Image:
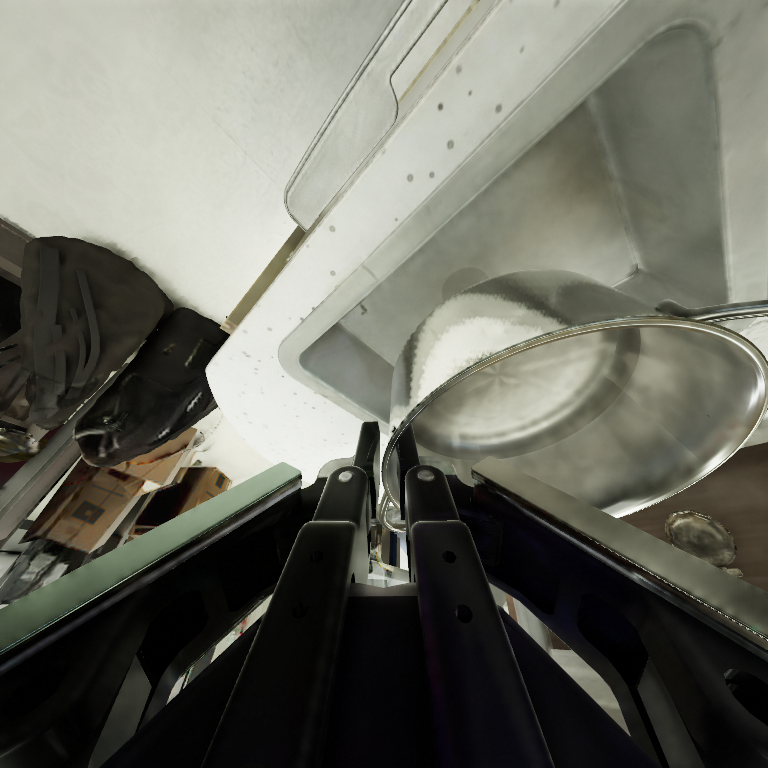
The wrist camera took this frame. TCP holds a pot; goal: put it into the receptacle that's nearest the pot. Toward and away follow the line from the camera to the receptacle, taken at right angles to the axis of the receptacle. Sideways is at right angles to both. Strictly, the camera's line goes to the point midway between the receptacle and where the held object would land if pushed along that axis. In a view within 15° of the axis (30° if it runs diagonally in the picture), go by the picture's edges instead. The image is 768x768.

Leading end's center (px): (497, 373)
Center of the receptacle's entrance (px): (486, 346)
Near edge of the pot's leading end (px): (470, 291)
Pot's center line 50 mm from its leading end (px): (535, 447)
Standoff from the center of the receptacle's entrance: 33 mm
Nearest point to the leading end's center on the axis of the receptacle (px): (497, 383)
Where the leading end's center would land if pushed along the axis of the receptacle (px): (485, 336)
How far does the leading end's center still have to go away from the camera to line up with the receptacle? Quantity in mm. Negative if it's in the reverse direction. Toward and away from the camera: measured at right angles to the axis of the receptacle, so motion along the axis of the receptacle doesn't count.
9
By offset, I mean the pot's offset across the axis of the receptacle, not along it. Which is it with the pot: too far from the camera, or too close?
Too close to the camera, 9 mm.
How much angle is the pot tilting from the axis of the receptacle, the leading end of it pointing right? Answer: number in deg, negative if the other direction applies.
-6
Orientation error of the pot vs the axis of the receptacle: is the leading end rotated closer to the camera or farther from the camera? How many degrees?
Farther, 5 deg
